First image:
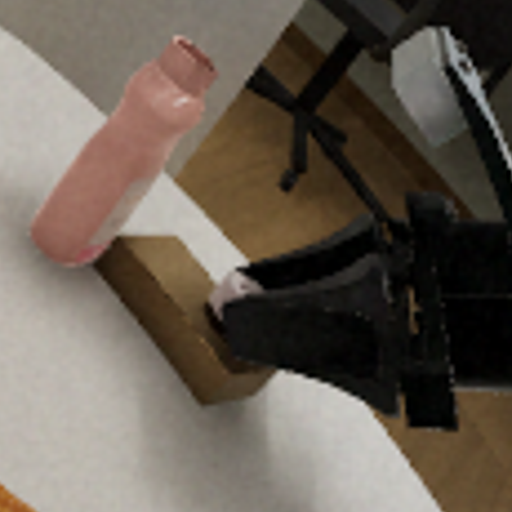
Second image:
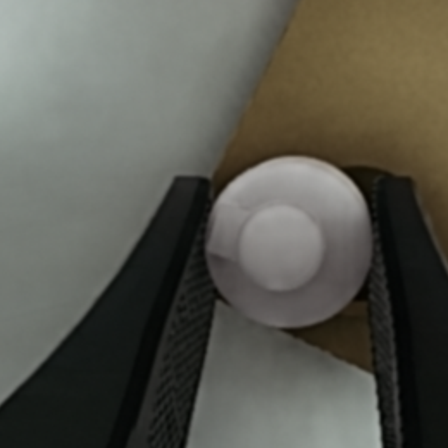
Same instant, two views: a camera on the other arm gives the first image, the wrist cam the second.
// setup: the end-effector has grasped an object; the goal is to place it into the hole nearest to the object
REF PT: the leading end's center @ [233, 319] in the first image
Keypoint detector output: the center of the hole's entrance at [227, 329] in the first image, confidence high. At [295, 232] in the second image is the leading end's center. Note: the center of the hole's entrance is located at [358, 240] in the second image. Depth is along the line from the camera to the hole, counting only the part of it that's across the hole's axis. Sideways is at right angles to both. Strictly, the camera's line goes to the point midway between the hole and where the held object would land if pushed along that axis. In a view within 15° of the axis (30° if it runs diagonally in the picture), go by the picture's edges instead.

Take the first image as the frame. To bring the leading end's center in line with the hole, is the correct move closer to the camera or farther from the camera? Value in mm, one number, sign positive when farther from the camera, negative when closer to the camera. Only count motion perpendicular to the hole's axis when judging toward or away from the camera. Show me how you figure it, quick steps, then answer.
Leading end at [233, 319], hole at [227, 329]
Gap along the axis ≈ 9.7 mm
Pushed straight in, it lands at [219, 334]
Its miss has a component of 9.3 px closer to the camera
Scale that way ≈ 0.86 px/mm
Offset = 9.3 / 0.86 = 10.8 mm
=> 10.8
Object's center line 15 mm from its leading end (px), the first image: [254, 295]
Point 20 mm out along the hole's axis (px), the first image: [255, 299]
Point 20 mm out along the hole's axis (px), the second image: [357, 261]
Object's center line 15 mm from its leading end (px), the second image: [288, 245]
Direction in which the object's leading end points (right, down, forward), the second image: [-0.03, 0.00, 1.00]
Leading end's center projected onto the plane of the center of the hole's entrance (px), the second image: [299, 224]
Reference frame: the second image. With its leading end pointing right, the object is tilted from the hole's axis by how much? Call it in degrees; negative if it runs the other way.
0
